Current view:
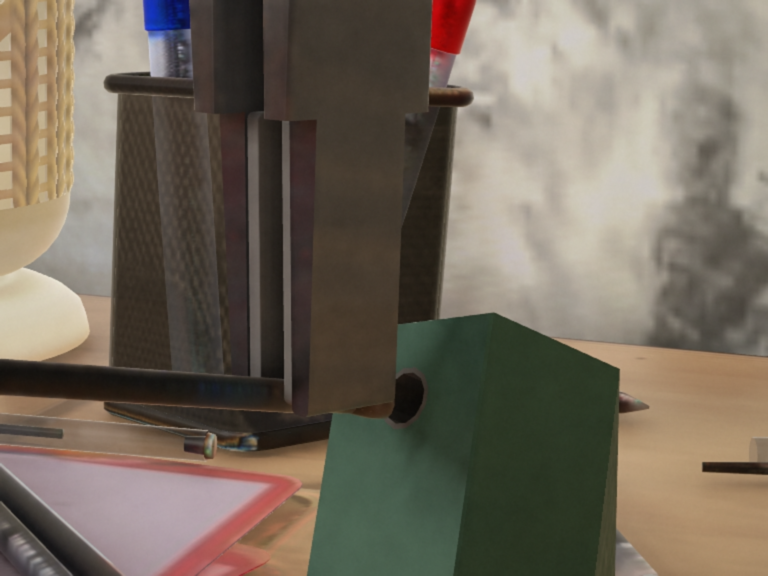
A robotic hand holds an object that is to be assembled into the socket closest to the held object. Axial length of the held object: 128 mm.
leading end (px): [383, 402]
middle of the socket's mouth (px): [404, 398]
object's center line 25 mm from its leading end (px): [271, 394]
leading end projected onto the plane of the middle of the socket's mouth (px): [399, 408]

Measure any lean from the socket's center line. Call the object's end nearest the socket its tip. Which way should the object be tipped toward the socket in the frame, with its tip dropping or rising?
dropping
